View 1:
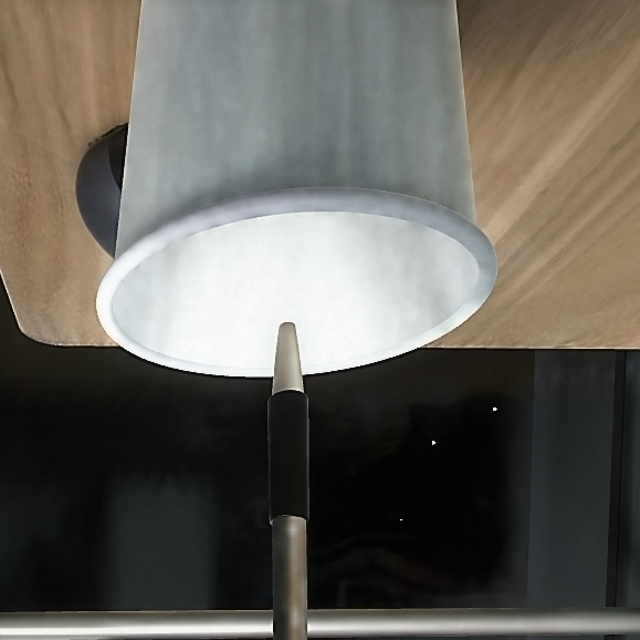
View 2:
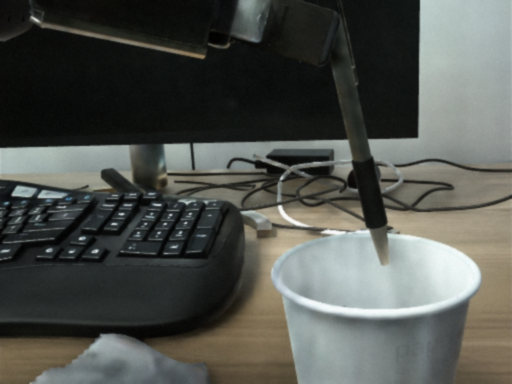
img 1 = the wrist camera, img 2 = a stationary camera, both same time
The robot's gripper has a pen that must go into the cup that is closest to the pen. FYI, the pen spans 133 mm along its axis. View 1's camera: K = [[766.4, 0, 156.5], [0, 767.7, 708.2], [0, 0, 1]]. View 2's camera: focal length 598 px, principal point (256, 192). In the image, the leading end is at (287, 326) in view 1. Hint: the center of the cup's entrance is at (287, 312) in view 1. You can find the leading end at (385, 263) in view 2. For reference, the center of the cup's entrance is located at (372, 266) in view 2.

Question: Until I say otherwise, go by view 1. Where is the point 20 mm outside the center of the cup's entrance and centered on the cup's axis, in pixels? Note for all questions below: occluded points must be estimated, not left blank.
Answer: (287, 401)

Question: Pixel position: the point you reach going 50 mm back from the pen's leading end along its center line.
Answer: (289, 528)

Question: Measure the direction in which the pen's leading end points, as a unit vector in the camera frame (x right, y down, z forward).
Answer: [0.01, -0.99, 0.12]

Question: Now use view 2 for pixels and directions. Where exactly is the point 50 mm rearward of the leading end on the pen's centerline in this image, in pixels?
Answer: (361, 155)

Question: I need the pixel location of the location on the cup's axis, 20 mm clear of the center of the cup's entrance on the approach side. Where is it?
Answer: (372, 223)

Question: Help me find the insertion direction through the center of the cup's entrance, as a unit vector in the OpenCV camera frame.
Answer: [0.05, 0.96, 0.27]

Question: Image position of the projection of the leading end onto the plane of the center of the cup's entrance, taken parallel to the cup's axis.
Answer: (385, 265)

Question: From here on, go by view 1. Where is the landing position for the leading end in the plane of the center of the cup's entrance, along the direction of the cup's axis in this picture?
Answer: (287, 322)

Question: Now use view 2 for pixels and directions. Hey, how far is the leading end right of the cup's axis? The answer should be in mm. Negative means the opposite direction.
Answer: 5

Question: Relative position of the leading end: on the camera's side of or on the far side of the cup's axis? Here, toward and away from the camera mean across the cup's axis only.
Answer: Far side

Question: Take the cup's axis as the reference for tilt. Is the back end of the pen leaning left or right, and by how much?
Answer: Left, 12°

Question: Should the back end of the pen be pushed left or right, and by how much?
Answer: Right, 12°

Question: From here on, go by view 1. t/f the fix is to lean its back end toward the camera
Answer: false
